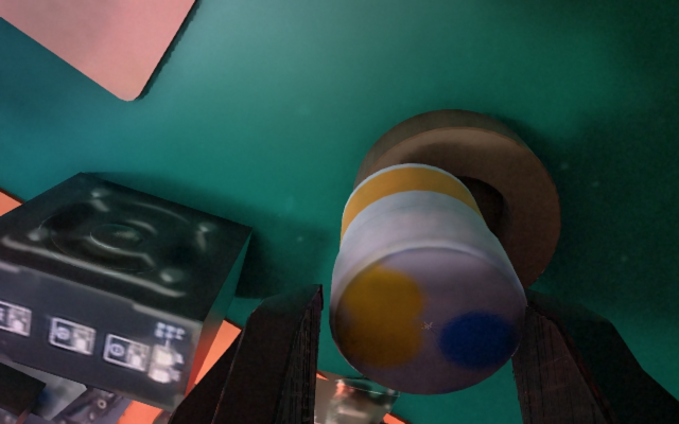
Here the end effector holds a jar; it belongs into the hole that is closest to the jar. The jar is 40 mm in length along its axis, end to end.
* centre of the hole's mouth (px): (453, 230)
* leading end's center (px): (409, 222)
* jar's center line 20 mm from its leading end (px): (415, 267)
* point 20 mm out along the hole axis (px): (462, 265)
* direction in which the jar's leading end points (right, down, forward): [0.06, -0.43, 0.90]
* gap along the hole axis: 21.8 mm
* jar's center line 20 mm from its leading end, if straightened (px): (413, 264)
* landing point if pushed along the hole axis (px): (406, 189)
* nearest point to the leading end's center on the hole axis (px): (463, 268)
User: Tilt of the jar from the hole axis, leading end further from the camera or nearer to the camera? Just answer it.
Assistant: nearer
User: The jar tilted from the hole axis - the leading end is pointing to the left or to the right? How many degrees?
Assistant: 1° left
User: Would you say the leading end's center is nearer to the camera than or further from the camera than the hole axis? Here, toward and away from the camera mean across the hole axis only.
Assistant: nearer
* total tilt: 2°
